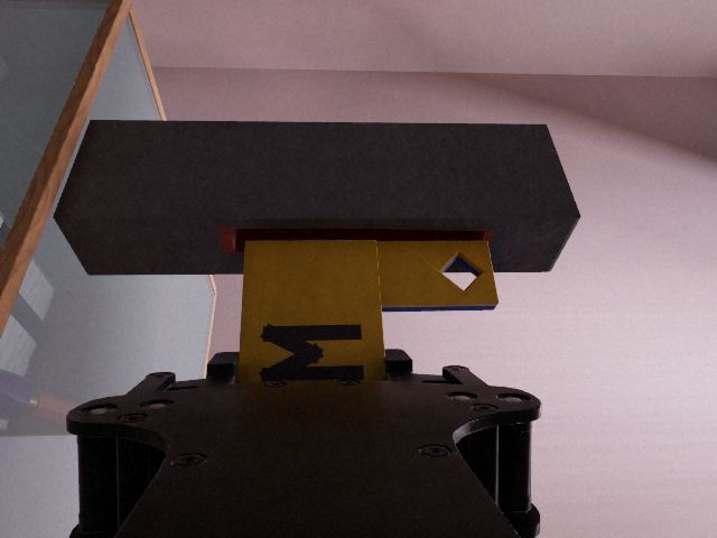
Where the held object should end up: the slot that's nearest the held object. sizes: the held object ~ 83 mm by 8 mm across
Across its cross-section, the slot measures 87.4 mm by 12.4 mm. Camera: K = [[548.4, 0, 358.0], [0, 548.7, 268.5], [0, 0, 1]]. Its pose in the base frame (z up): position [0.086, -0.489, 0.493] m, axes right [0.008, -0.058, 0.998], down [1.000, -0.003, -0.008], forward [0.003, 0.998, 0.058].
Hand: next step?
Swing the held object's back end 9 deg toward the viewer, pivoting on its leading end. Shift the held object 3.2 mm to the left. Then push it straight in.
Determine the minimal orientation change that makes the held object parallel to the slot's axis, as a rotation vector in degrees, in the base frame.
[1, 1, -8]
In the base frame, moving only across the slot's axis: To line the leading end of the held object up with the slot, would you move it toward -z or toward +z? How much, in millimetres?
3.2 mm -z
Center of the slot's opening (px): (358, 240)
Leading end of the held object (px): (368, 245)
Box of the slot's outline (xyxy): [230, 228, 481, 251]
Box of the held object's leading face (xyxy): [246, 239, 486, 251]
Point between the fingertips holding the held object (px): (311, 380)
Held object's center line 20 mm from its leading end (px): (371, 297)
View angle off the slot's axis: 51 deg
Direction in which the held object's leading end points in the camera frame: [-0.05, -0.88, 0.46]
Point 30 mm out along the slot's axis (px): (362, 313)
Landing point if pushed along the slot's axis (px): (367, 238)
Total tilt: 9 deg
